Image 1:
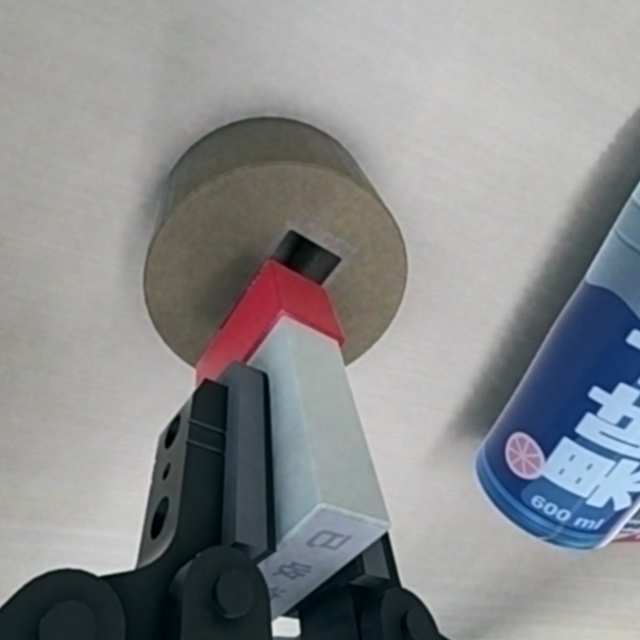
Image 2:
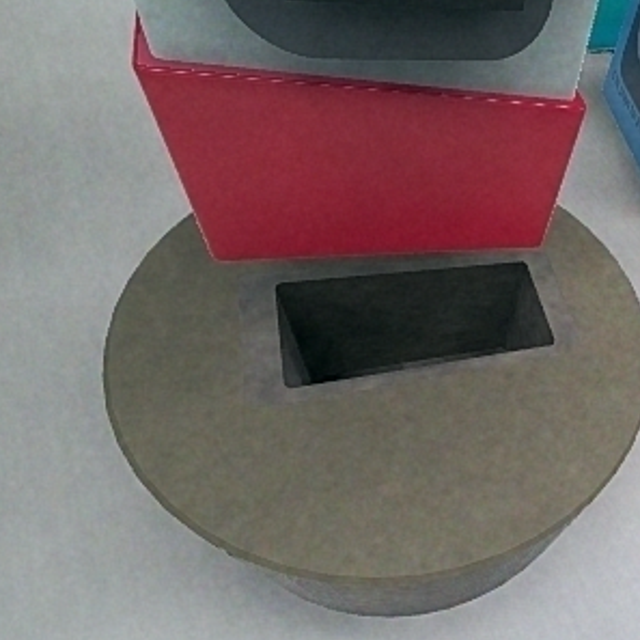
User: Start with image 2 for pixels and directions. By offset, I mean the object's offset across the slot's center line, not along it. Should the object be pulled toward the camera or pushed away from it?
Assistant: pulled
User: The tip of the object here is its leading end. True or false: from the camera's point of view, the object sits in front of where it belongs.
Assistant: False
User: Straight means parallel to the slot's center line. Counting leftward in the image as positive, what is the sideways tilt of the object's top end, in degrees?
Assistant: -2°
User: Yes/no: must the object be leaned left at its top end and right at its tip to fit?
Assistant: yes
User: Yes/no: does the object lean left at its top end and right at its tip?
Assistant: no
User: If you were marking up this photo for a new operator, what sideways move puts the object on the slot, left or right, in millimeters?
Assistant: Right, 4.0 mm
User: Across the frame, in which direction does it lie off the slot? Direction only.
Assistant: left
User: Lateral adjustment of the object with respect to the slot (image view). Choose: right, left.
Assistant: Right
